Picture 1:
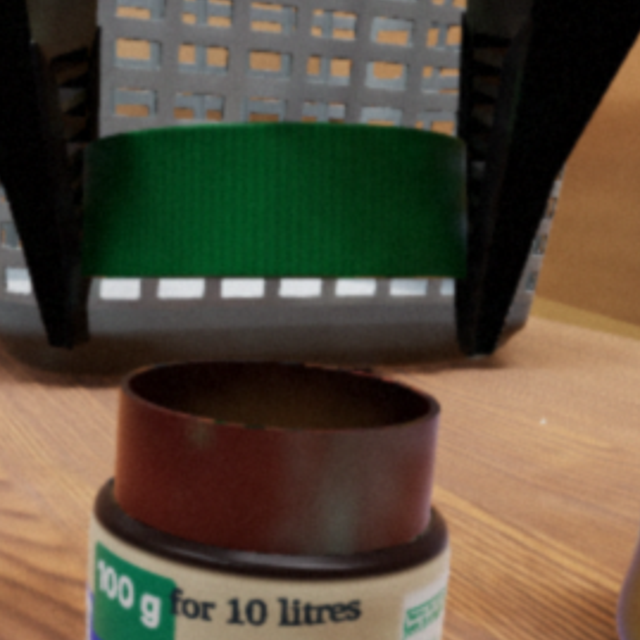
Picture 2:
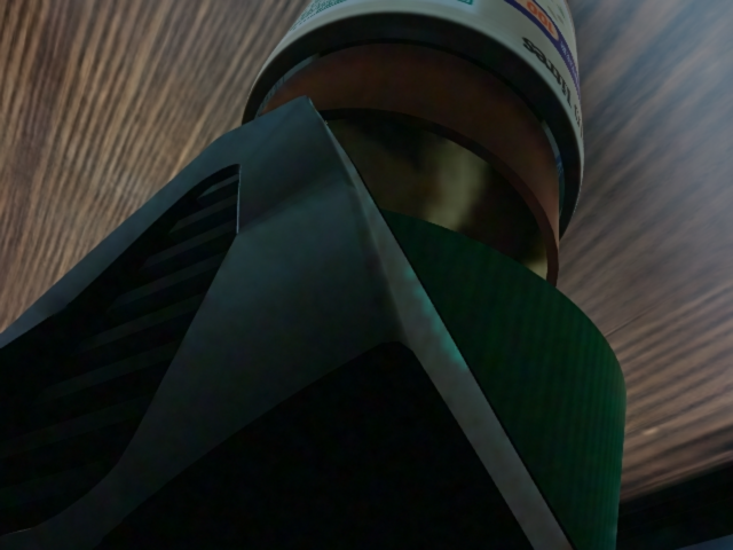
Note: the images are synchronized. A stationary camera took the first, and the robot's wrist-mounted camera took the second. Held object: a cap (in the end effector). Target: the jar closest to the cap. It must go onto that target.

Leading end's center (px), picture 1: (270, 278)
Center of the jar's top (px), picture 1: (277, 391)
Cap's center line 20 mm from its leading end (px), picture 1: (271, 165)
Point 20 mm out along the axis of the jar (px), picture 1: (285, 284)
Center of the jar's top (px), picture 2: (377, 264)
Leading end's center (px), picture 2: (376, 371)
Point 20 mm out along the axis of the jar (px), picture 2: (350, 356)
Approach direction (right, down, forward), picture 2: [0.22, -0.69, 0.70]
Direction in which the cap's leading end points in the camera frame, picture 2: [0.29, -0.75, 0.60]
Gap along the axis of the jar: 21.3 mm
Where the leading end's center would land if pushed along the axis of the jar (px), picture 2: (402, 271)
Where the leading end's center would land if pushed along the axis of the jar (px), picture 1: (262, 393)

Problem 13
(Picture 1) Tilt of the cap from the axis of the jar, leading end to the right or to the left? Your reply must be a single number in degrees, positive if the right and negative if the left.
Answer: 4

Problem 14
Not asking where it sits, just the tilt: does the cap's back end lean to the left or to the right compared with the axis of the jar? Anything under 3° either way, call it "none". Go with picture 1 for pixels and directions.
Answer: Left

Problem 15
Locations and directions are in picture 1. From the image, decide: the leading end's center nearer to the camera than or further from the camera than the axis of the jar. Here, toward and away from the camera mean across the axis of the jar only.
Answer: Nearer

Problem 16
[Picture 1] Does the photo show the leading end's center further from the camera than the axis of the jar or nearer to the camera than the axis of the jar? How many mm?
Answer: Nearer, 3.4 mm

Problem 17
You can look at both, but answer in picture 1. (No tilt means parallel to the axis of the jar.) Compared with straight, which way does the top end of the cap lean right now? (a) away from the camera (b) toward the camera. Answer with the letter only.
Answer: a
